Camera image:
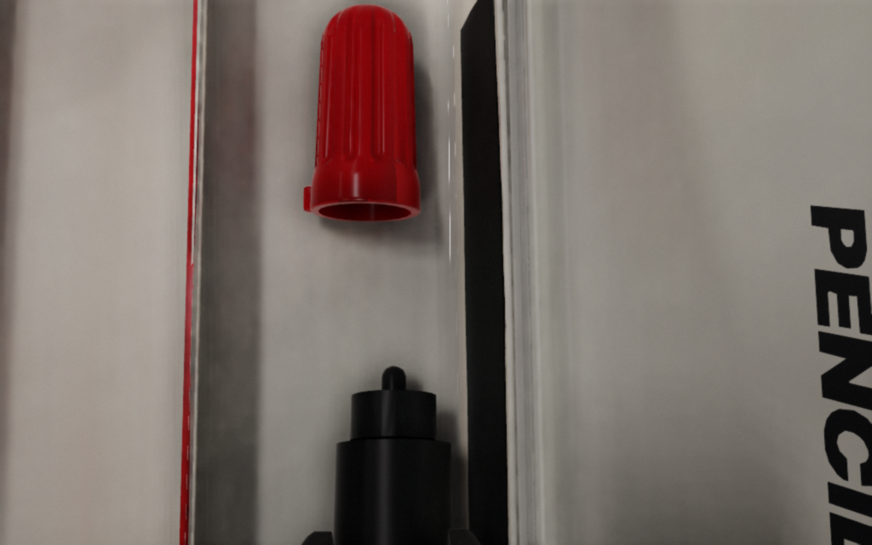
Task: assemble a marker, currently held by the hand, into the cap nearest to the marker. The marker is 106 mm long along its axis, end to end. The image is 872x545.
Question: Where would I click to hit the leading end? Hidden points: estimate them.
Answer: (394, 365)
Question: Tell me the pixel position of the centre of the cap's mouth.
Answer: (365, 212)
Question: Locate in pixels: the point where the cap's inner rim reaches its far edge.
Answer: (365, 220)
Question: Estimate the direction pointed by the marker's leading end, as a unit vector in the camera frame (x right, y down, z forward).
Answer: [-0.01, -0.95, 0.31]
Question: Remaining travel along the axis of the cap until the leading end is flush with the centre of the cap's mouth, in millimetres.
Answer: 24.9 mm
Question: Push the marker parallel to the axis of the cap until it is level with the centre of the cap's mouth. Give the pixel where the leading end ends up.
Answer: (394, 215)
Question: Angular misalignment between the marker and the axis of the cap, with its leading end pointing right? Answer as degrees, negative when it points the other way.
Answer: 0
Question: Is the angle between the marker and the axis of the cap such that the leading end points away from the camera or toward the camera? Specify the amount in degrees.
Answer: Away, 12 deg
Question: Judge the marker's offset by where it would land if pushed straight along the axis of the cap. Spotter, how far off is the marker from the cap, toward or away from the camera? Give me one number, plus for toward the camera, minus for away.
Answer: -2.1 mm
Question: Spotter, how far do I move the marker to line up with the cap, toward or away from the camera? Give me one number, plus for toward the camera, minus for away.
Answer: +2.1 mm
